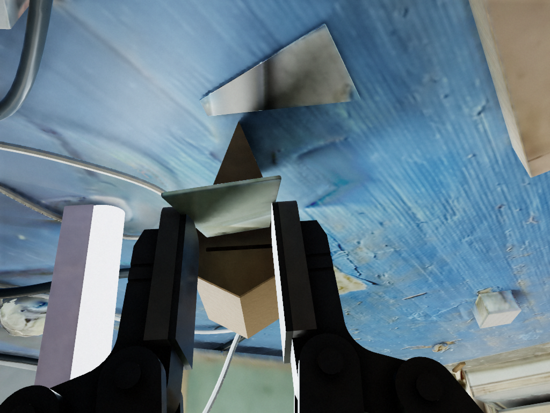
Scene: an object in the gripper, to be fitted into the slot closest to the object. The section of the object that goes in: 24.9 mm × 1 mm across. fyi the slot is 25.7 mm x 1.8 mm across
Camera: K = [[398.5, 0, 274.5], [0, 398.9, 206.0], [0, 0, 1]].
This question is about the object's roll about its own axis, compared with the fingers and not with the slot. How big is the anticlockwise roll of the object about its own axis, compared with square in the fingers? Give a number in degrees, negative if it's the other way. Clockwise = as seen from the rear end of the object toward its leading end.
6
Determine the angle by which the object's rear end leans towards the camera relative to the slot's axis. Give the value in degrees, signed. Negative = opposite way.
26
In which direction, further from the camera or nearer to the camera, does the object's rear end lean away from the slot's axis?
nearer
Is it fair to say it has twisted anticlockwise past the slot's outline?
Yes
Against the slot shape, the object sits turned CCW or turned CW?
CCW
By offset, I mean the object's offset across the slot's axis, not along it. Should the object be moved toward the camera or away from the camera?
toward the camera
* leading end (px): [238, 231]
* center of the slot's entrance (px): [239, 247]
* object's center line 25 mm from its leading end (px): [234, 220]
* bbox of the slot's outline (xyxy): [205, 243, 272, 251]
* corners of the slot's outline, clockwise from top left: [206, 247], [272, 243], [272, 247], [205, 251]
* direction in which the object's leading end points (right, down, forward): [-0.04, 0.20, 0.98]
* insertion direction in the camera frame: [0.01, 0.60, 0.80]
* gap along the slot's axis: 5 mm
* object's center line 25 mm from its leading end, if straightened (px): [231, 189]
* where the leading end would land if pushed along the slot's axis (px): [239, 238]
